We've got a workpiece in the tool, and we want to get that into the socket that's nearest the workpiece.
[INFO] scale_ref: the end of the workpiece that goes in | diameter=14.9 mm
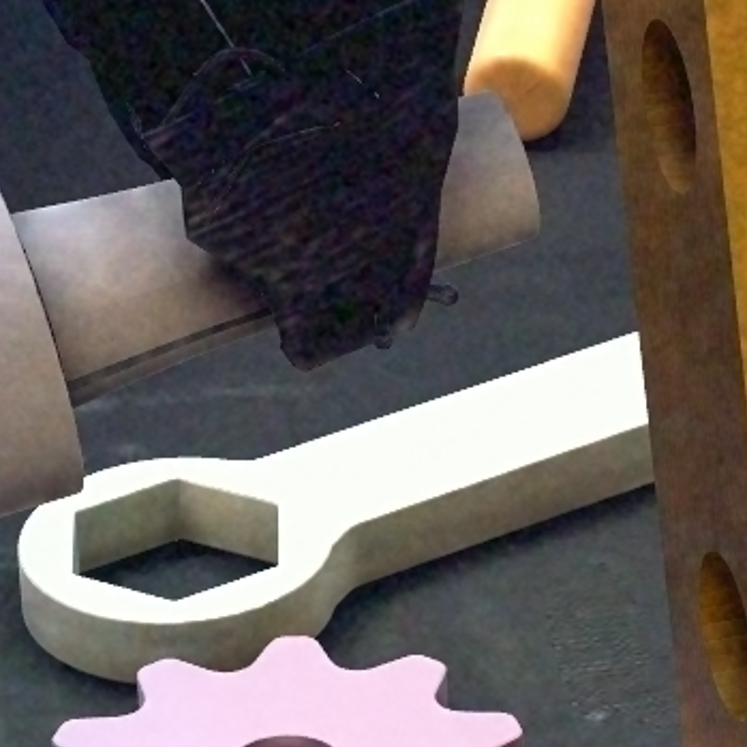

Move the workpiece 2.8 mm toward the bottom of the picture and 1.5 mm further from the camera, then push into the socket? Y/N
No. That move goes the wrong way. Tilt the workpiece's back end 8 deg toward the top of the picture and 3 deg nearer to the camera, pivoting on its leading end. Shift the workpiece 2.8 mm toward the top of the picture and 1.5 mm further from the camera. Then push it straight in.
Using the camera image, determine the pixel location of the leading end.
(514, 163)
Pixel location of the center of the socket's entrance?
(668, 106)
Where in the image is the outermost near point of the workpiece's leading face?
(529, 161)
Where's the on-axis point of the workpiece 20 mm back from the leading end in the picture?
(302, 229)
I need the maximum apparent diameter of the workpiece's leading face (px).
156
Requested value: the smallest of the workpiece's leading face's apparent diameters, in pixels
30
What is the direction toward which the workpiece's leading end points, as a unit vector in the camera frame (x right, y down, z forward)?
[0.93, -0.30, 0.19]
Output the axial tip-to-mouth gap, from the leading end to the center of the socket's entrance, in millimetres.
15.4
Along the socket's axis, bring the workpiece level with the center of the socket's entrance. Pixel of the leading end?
(678, 136)
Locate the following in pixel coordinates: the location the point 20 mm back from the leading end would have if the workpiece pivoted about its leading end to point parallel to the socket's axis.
(296, 197)
